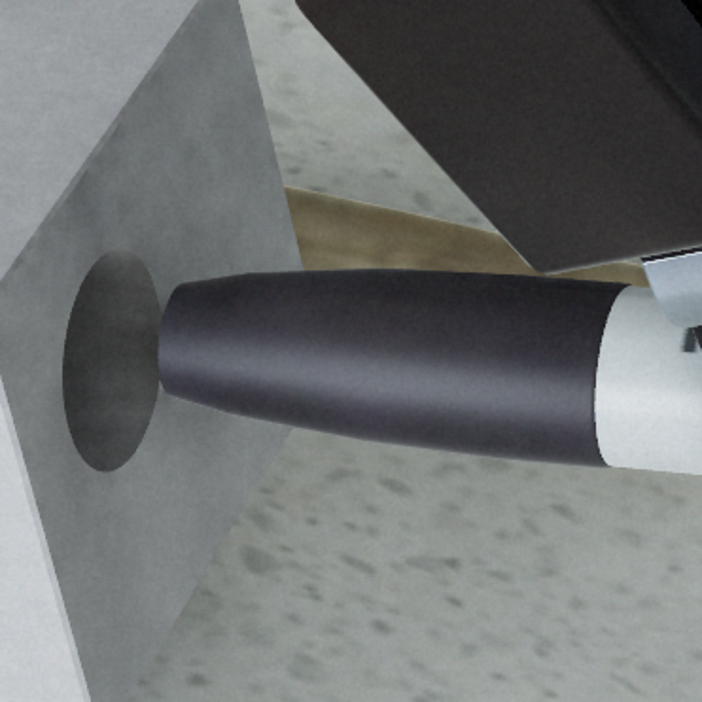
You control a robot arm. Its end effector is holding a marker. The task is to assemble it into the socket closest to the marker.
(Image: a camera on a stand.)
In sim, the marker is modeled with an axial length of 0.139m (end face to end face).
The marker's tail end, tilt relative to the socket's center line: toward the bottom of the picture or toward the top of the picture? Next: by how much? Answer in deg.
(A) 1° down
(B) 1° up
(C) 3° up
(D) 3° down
D
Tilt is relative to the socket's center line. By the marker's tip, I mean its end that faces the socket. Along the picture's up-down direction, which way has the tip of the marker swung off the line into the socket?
Upward
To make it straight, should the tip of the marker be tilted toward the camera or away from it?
The tip should be tilted 6° away from the camera.
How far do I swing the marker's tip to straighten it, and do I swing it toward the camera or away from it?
6°, away from the camera
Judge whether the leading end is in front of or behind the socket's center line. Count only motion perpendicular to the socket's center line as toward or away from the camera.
in front
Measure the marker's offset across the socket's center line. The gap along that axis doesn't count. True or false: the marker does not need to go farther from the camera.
False
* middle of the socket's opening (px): (113, 360)
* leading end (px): (175, 339)
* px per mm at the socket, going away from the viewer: 3.8
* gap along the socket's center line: 0.0092 m
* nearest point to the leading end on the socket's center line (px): (187, 362)
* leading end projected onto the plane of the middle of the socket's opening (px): (100, 337)
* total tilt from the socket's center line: 7°
